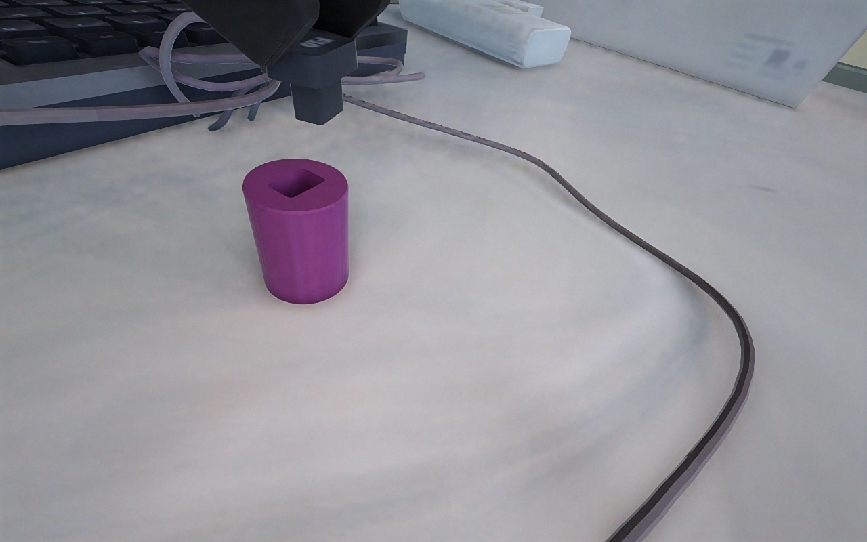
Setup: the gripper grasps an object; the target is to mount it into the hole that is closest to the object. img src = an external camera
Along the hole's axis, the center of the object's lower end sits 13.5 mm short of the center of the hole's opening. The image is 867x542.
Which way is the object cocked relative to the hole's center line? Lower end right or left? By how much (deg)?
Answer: right, 3°

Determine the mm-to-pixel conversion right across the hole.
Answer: 5.3

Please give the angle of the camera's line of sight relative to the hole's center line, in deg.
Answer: 59°

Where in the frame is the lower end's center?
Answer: [320, 113]

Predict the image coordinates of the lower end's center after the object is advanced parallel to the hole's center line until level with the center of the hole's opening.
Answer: [324, 178]

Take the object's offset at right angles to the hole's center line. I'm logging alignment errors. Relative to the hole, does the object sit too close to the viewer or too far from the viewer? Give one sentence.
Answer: It sits too far from the viewer.

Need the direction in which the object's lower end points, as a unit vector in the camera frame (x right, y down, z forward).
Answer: [-0.11, 0.70, 0.71]

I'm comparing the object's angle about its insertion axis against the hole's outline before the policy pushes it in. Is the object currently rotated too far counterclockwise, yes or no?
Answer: Yes.

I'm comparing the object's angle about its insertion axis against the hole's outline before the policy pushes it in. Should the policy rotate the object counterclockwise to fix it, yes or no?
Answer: No.

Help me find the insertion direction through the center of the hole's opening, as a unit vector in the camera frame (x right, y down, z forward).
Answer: [-0.16, 0.71, 0.69]

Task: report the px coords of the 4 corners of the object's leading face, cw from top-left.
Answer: [293, 118], [319, 102], [345, 109], [321, 125]

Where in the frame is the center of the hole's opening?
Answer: [297, 182]

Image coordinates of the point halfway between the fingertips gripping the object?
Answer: [330, 35]

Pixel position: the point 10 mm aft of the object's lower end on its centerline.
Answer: [313, 51]

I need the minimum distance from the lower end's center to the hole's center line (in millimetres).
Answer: 5 mm
